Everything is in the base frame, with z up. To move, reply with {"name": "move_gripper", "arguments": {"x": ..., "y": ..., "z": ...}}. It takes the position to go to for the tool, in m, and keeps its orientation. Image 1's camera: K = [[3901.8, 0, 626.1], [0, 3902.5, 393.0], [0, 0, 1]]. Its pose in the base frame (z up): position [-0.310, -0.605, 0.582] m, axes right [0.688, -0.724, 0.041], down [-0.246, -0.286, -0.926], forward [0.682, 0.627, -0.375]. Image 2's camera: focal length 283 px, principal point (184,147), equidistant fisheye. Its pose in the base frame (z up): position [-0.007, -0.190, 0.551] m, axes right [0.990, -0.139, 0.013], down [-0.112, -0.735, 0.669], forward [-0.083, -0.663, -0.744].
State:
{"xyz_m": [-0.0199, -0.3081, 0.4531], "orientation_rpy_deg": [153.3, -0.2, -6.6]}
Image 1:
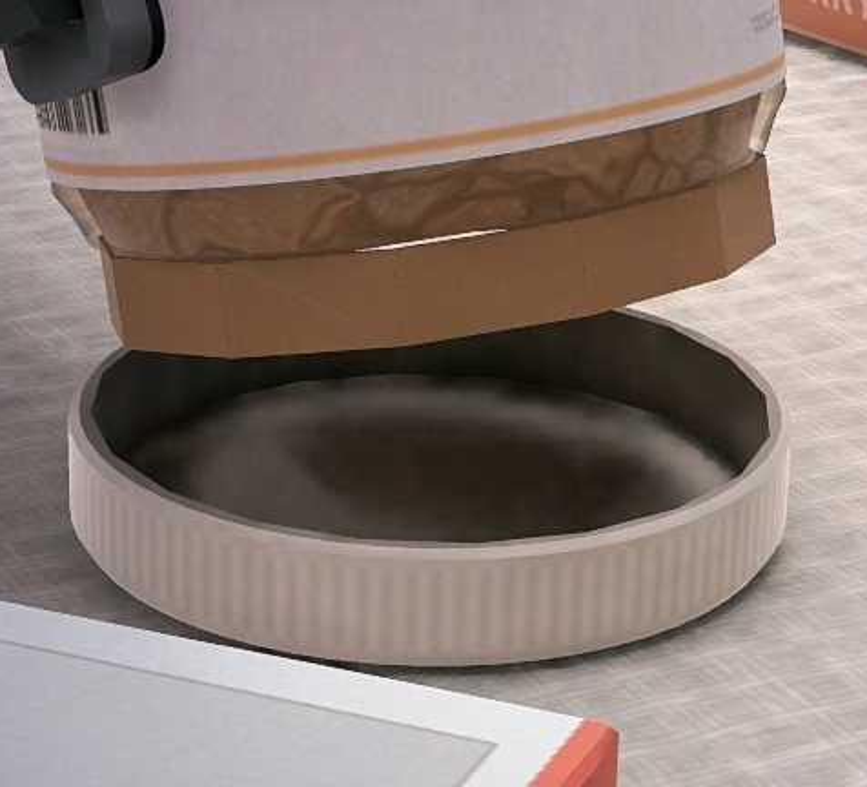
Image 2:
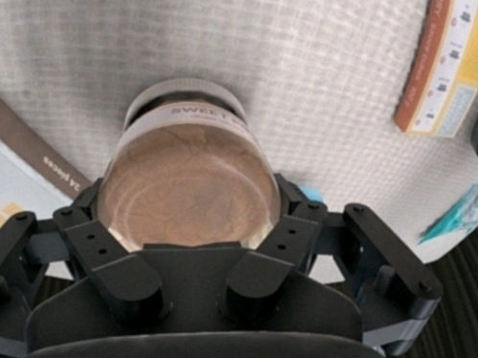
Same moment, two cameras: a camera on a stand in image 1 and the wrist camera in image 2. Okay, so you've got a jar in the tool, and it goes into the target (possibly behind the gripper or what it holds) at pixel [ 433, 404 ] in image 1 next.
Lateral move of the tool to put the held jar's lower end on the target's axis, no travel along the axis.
{"name": "move_gripper", "arguments": {"x": -0.0210, "y": -0.3083, "z": 0.4531}}
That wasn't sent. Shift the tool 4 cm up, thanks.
{"name": "move_gripper", "arguments": {"x": -0.0199, "y": -0.3081, "z": 0.4931}}
